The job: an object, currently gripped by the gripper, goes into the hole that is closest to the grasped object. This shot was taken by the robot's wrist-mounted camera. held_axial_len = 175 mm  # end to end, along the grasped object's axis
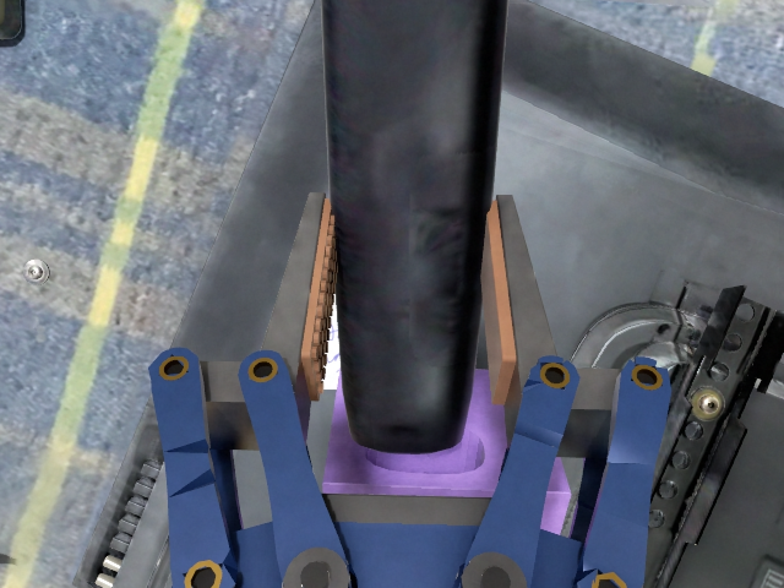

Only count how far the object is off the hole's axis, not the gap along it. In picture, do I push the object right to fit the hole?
Yes
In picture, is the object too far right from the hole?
No
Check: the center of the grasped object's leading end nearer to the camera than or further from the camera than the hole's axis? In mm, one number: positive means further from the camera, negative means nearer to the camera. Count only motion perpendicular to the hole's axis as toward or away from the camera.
-2.2
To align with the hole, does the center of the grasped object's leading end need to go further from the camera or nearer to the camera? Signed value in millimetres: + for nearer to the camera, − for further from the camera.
-2.2
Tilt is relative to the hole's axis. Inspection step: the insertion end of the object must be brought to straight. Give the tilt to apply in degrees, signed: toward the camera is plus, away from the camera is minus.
5°
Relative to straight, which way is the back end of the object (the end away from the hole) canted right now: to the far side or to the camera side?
Camera side
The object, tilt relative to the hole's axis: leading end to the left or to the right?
Right
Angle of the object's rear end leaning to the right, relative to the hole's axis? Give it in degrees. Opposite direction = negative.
-2
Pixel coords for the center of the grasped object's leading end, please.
(406, 435)
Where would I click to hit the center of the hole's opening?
(424, 447)
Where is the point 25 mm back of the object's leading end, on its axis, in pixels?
(407, 387)
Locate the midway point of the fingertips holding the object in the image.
(409, 223)
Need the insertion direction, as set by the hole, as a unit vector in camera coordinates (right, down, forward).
[-0.04, 0.85, 0.52]
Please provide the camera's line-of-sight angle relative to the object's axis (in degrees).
41
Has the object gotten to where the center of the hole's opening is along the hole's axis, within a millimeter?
No
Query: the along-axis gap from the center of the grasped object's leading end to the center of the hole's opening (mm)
7.4
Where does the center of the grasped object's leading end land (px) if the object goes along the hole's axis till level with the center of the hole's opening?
(405, 450)
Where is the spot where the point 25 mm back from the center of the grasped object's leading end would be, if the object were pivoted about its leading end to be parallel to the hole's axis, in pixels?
(409, 383)
